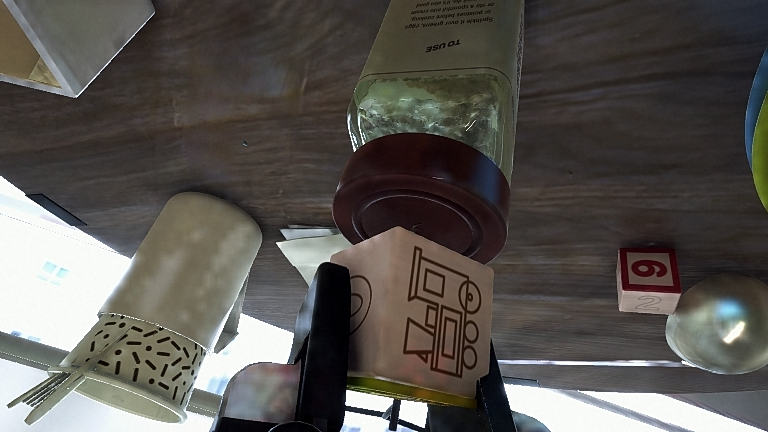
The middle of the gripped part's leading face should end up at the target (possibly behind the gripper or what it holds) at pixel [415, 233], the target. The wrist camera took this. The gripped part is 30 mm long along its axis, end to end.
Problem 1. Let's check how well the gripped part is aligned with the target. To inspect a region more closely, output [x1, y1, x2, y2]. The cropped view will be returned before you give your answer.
[300, 62, 670, 432]
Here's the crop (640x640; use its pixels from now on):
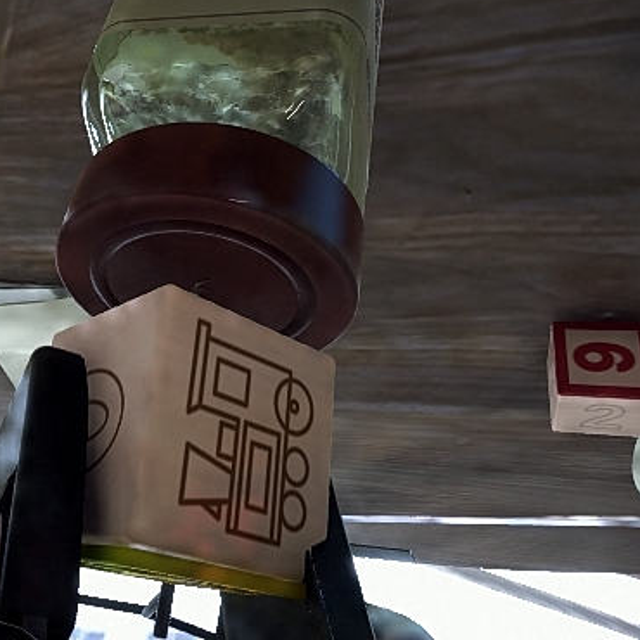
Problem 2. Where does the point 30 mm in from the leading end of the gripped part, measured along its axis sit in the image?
(154, 577)
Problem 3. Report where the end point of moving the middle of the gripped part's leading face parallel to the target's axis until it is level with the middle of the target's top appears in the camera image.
(201, 286)
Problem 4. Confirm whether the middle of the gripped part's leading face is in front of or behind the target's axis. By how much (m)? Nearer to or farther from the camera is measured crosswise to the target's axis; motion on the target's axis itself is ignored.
in front, 0.003 m
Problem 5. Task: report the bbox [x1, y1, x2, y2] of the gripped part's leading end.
[49, 279, 343, 389]
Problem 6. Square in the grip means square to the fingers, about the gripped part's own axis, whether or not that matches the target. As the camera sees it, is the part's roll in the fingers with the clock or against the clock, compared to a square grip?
with the clock
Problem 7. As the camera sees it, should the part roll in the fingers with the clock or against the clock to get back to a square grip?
against the clock
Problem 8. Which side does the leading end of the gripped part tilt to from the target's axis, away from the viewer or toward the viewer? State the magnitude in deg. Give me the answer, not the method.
toward, 9°
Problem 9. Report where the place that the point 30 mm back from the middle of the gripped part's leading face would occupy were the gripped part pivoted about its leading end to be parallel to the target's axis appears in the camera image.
(137, 568)
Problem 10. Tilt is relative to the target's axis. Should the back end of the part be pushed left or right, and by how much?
Left, 4°
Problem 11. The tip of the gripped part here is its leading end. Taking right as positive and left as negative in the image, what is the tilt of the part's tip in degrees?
-4°
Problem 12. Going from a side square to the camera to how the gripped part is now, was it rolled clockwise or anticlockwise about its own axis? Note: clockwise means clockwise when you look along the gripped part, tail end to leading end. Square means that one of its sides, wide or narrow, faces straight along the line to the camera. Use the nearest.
clockwise
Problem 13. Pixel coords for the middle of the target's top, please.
(200, 296)
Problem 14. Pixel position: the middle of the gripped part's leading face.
(188, 343)
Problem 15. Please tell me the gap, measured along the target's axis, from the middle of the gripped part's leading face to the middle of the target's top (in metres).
0.010 m
